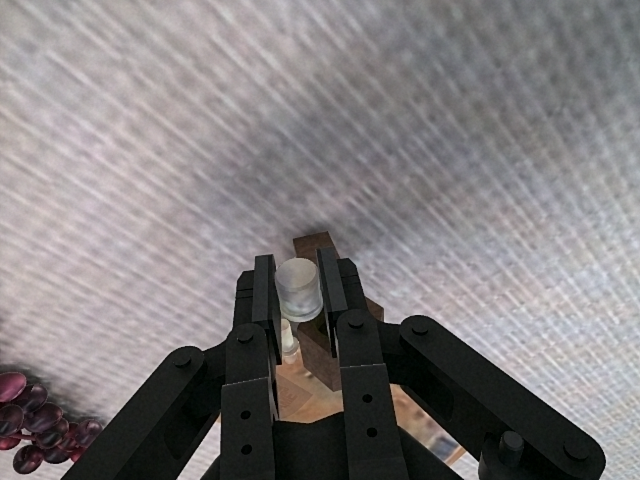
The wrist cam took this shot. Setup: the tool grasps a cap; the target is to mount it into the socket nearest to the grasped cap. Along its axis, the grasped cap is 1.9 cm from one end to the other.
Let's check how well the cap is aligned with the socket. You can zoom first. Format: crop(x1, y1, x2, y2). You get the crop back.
crop(190, 230, 400, 440)
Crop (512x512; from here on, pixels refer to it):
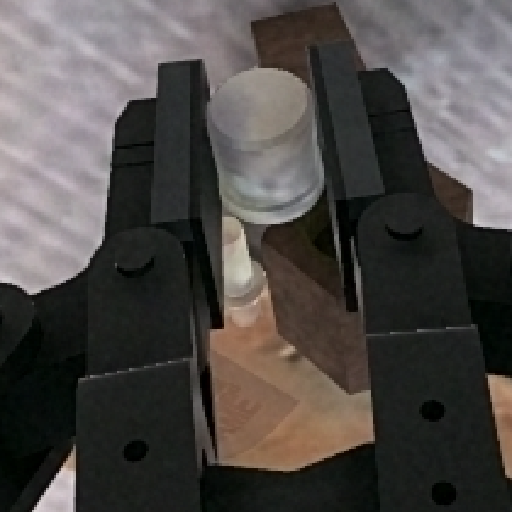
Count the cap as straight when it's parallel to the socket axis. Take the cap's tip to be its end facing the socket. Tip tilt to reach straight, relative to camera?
4.7° toward the camera.
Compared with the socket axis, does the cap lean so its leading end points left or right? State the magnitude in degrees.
0.8° left
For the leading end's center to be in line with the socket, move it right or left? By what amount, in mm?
14.8 mm right
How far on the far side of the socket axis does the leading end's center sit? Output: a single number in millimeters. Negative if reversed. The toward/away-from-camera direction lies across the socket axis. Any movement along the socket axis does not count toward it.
-0.6
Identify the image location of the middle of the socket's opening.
(367, 213)
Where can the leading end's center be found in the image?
(271, 181)
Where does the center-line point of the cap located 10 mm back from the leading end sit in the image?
(265, 140)
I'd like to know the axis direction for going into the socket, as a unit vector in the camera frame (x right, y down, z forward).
[0.10, 0.78, 0.61]
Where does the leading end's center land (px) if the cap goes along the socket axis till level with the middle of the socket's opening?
(280, 229)
